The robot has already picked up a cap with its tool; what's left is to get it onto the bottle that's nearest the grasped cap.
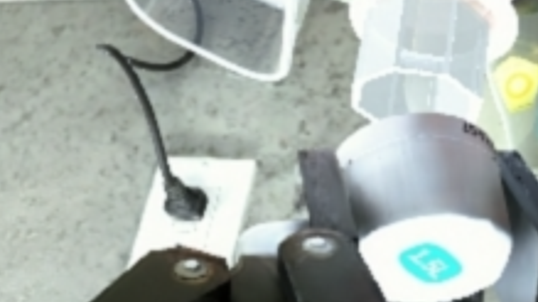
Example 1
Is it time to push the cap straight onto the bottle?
No. Tilt the cap's tail end 14 deg to the left and 12 deg further from the camera, pivoting on its leading end. Shift the cap 1.3 mm to the left and 7.6 mm nearer to the camera. Then guide it straight on.
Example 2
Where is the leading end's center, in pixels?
[412, 165]
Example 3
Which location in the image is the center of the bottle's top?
[414, 103]
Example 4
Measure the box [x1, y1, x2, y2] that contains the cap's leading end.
[331, 111, 495, 211]
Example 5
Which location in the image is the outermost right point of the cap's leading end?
[495, 162]
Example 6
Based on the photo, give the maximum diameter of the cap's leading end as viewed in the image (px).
165
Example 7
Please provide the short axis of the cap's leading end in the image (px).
100
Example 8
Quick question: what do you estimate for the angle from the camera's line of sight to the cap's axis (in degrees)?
52
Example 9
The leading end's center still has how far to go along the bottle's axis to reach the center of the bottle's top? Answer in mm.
9.2 mm
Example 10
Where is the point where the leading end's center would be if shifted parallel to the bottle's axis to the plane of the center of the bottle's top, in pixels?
[418, 124]
